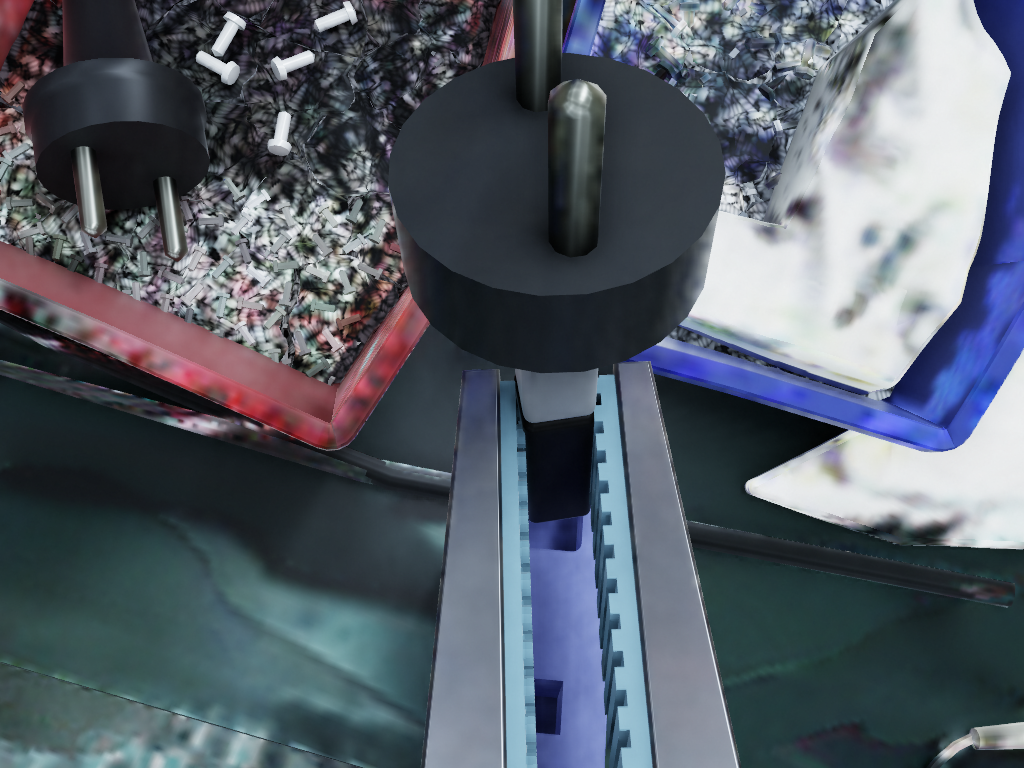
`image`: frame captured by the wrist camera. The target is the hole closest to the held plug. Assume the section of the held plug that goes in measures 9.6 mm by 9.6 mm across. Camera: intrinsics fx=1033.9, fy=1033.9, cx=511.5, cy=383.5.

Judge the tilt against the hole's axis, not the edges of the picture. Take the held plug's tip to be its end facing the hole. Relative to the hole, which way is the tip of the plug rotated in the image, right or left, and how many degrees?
Right, 5 degrees
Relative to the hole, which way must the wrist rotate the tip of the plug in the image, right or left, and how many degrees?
Left, 5 degrees
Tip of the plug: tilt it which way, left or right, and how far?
5° to the left
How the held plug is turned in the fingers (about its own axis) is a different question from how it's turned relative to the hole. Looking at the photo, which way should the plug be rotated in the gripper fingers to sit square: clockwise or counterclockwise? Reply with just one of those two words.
clockwise
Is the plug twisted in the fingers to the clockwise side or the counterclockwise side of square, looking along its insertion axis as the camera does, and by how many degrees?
the counterclockwise side, 7 degrees
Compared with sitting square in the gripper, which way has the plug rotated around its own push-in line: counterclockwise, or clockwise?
It has rotated counterclockwise, by 7 degrees.
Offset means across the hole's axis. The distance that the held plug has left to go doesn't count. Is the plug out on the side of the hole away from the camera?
No
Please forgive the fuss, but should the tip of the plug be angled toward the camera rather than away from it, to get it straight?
No
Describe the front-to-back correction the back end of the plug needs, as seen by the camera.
Leaning toward the camera
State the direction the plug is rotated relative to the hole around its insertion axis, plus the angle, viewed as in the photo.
counterclockwise, 13°
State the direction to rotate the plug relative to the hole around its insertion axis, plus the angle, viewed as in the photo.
clockwise, 13°
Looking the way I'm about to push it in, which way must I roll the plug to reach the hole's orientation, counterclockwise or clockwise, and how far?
Clockwise, 13°.
